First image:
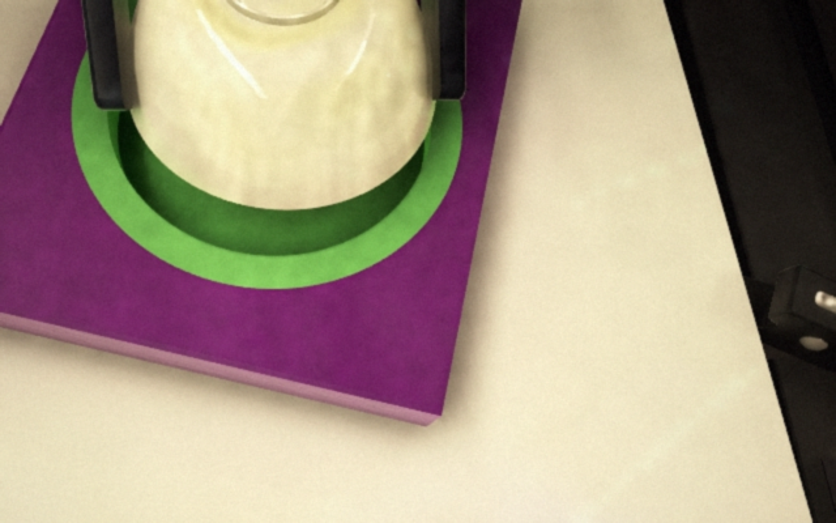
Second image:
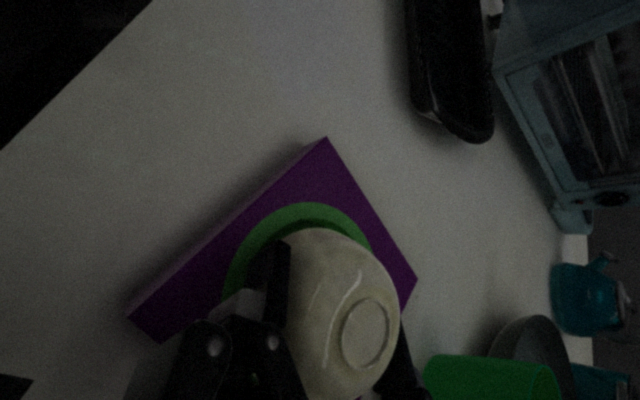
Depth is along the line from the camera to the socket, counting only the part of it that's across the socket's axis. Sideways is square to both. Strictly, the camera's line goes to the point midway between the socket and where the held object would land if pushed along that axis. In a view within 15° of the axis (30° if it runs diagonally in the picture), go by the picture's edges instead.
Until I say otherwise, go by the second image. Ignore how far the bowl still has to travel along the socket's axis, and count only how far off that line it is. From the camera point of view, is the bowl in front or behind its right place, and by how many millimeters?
In front, 4.2 mm
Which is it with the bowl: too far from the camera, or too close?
Too close to the camera, 4.2 mm.
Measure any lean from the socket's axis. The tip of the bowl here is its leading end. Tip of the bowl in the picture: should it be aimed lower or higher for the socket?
lower
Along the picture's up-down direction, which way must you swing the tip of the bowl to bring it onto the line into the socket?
Downward
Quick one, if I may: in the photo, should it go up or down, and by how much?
Up, 4.7 mm
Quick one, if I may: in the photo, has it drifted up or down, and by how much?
Down, 4.7 mm
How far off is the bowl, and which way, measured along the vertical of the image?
4.7 mm toward the bottom
